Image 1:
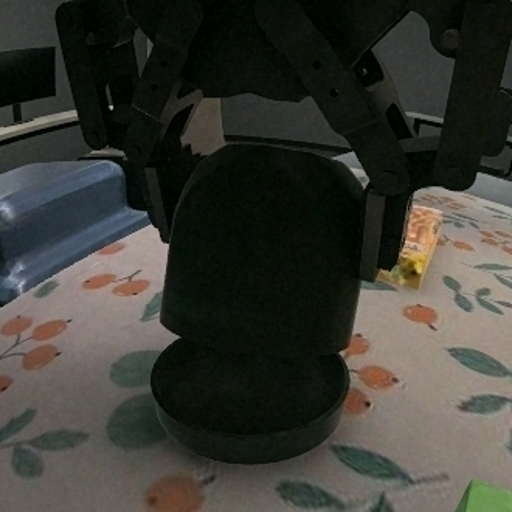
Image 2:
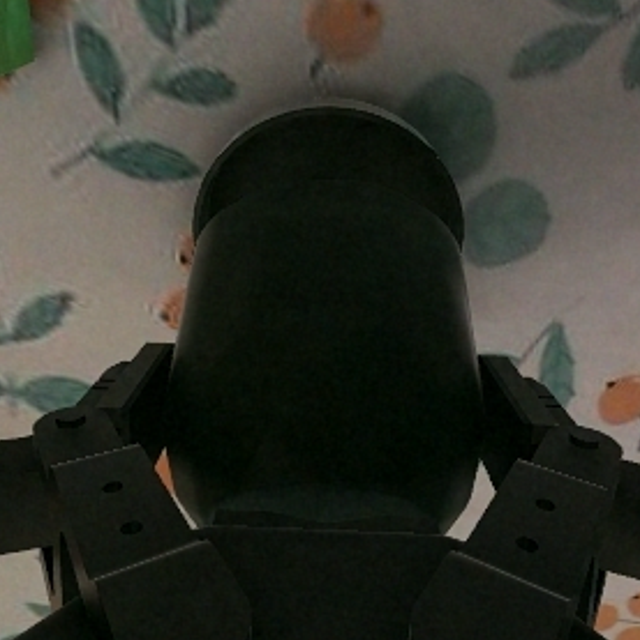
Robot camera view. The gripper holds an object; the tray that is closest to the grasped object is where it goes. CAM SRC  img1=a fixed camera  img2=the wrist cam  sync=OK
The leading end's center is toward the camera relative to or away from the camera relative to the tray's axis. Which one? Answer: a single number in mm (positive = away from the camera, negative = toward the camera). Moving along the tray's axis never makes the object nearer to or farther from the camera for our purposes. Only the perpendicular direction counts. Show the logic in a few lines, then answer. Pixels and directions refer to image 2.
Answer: Image 2: leading end at (326, 285), tray at (327, 240)
Image 1: leading end at (256, 323), tray at (250, 369)
Let g be the gap along the axis, d the offset away from image 2's camera, and s the offset to the right in image 2
s ≈ -0.1 mm
In image 2 it looks 12.9 mm out along the axis: 0.46 g + 0.89 d = 12.9
In image 1 it looks 18.2 mm out along the axis: 0.82 g + 0.54 d + 0.22 s = 18.2
Solving: g = 19.2 mm, d = 4.6 mm
So: 4.6

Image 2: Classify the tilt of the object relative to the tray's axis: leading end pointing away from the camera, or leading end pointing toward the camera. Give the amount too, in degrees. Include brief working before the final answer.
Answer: Leading end at (326, 285)
50 mm back along its center line: (322, 451)
If it were straight, that would be at (324, 410)
The difference has a component of 47.7 px away from the camera
At about 3.47 px/mm, that's 47.7 / 3.47 = 13.7 mm
Its back end leans asin(13.7 / 50) = 16° that way, so its leading end points toward the camera
So: toward, 16°

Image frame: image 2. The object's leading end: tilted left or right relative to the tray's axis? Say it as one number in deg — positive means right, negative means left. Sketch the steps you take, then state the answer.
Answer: Leading end at (326, 285)
50 mm back along its center line: (322, 451)
If it were straight, that would be at (324, 410)
The difference has a component of 1.5 px left
At about 4.65 px/mm, that's 1.5 / 4.65 = 0.3 mm
Its back end leans asin(0.3 / 50) = 0° that way
So: 0

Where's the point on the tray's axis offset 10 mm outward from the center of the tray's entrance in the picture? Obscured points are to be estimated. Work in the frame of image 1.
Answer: (250, 349)

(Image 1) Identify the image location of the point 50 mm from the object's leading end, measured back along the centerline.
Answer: (276, 199)

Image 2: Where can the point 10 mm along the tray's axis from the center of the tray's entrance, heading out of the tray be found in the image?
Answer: (327, 255)

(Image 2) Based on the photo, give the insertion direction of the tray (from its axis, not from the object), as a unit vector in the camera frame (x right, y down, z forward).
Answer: [0.02, -0.44, 0.90]

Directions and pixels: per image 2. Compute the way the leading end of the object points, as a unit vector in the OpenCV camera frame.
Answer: [0.03, -0.67, 0.75]

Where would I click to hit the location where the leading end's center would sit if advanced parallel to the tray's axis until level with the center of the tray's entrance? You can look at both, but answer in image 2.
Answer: (326, 252)

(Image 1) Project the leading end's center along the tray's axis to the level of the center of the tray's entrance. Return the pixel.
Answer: (254, 363)

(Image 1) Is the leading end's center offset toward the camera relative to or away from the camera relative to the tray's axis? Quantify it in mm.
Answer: away, 4.1 mm

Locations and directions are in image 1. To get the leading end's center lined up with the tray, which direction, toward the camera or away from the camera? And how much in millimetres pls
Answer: toward, 4.1 mm
